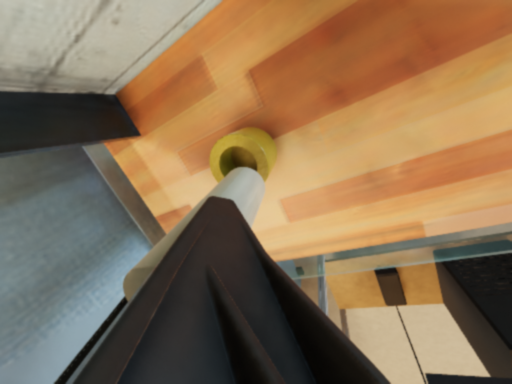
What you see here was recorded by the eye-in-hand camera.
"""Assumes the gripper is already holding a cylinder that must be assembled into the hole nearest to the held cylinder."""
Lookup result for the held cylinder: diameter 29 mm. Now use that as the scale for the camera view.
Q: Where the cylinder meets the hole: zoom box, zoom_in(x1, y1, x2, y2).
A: zoom_in(190, 110, 320, 240)
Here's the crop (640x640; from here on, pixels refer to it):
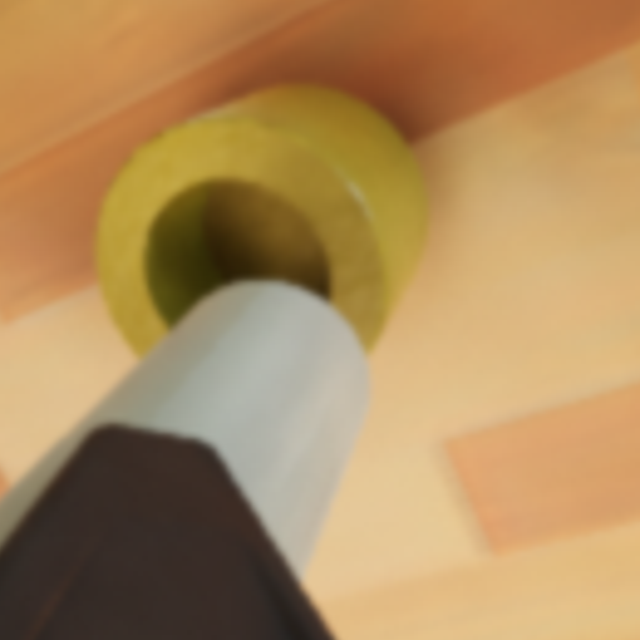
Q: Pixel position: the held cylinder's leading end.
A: (269, 378)
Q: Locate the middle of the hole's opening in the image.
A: (235, 277)
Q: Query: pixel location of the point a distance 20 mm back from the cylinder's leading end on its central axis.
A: (228, 441)
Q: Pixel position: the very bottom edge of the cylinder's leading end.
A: (271, 469)
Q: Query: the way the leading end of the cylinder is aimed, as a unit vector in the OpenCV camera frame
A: [0.20, -0.41, 0.89]
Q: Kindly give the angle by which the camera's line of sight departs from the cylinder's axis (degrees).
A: 27 degrees
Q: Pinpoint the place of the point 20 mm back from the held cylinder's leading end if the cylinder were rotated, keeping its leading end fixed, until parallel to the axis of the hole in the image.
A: (220, 443)
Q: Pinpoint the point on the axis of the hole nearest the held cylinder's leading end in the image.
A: (179, 327)
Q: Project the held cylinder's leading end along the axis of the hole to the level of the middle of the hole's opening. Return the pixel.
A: (313, 322)
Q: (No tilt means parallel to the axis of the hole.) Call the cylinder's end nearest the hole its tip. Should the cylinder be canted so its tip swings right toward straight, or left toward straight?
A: Right
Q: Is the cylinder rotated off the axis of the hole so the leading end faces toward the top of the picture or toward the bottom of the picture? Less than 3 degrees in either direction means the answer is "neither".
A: neither
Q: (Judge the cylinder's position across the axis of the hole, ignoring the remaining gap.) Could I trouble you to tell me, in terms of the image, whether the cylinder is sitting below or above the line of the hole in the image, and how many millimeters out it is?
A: Below, 6.5 mm
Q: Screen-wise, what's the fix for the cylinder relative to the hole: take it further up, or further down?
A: Take it further up on the screen.
